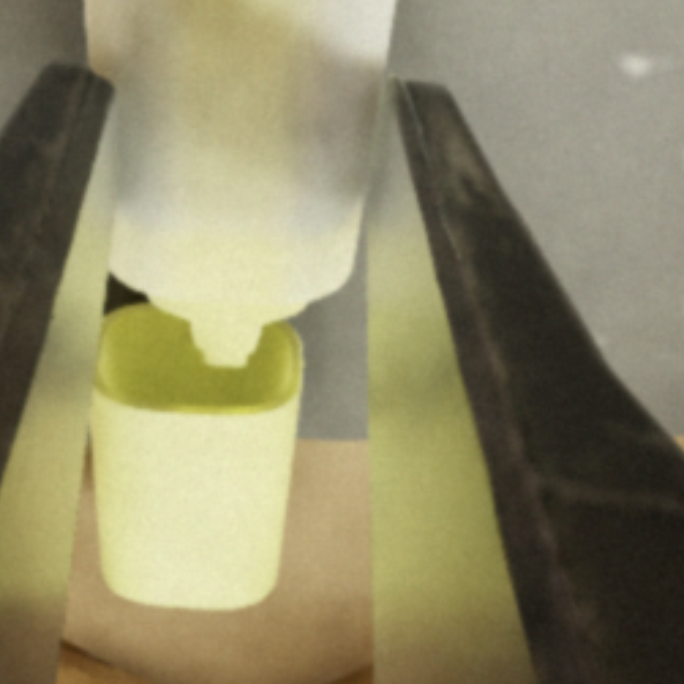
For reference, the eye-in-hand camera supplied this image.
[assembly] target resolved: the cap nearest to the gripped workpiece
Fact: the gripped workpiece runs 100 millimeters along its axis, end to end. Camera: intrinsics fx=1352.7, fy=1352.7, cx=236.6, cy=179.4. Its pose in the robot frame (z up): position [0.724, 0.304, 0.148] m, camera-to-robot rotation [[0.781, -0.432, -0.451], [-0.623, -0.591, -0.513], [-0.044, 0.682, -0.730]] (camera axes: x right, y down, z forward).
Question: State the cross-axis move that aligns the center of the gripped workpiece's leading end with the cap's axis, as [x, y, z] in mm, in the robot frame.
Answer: [-2.5, 2.1, -2.3]
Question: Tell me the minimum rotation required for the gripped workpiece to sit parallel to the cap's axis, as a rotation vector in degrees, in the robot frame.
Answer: [-6, 5, 0]
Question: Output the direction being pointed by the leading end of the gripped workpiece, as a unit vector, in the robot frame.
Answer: [-0.64, -0.75, -0.14]
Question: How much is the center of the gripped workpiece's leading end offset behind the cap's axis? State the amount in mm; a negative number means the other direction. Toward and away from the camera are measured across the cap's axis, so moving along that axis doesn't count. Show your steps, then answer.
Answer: Leading end at (225, 361), cap at (195, 356)
Gap along the axis ≈ 2.3 mm
Pushed straight in, it lands at (224, 375)
Its miss has a component of 17.2 px toward the viewer
Scale that way ≈ 7.13 px/mm
Offset = 17.2 / 7.13 = 2.4 mm
=> -2.4
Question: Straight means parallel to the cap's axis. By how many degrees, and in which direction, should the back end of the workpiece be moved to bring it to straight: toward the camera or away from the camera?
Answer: 8°, away from the camera
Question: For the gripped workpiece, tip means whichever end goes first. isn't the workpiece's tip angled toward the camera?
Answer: no
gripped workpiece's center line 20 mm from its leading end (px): (229, 253)
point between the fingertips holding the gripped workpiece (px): (239, 62)
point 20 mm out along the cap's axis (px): (199, 229)
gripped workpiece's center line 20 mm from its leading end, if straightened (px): (231, 231)
